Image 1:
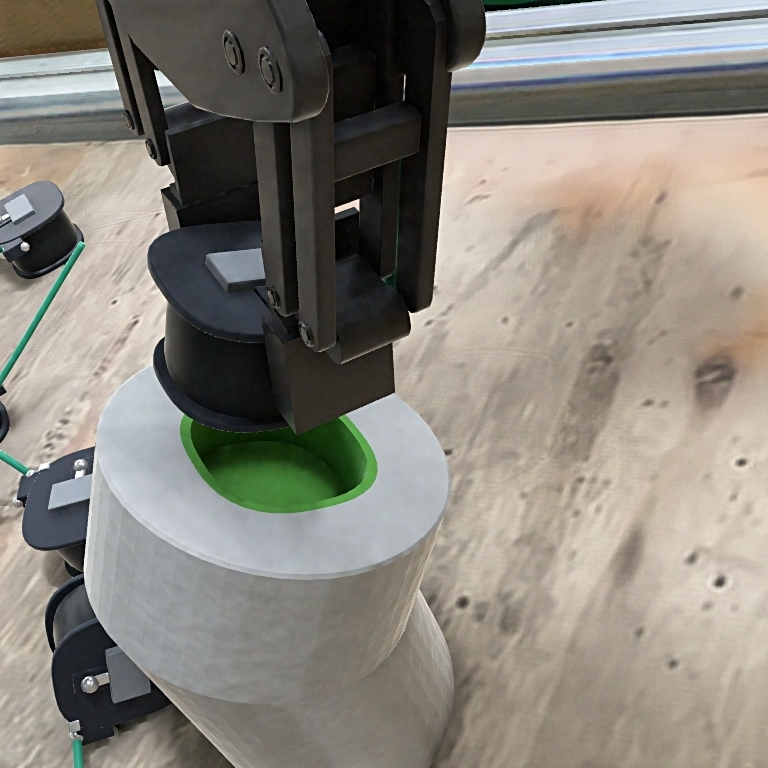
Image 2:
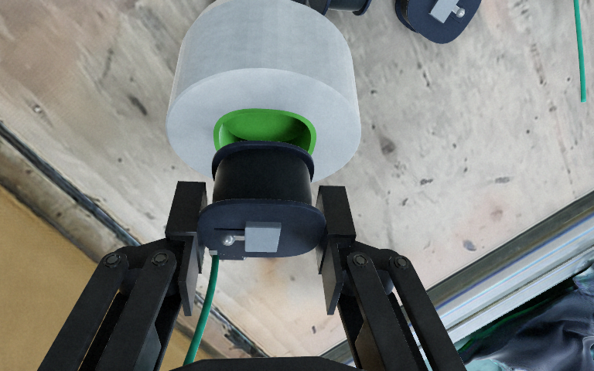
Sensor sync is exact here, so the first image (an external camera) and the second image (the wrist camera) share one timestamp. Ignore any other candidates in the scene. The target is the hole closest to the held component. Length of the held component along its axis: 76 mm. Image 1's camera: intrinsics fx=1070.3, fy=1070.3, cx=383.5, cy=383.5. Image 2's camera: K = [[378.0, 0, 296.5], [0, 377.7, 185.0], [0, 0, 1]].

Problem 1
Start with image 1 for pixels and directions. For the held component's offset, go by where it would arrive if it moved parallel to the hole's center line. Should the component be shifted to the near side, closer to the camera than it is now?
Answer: No
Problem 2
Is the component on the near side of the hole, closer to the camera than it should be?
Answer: Yes
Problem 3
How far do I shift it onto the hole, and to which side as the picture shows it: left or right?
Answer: 9 mm to the right
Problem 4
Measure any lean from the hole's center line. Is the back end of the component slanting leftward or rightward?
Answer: It slants leftward.
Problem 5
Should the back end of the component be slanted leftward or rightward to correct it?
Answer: It should be slanted rightward.
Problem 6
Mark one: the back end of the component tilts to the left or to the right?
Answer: left
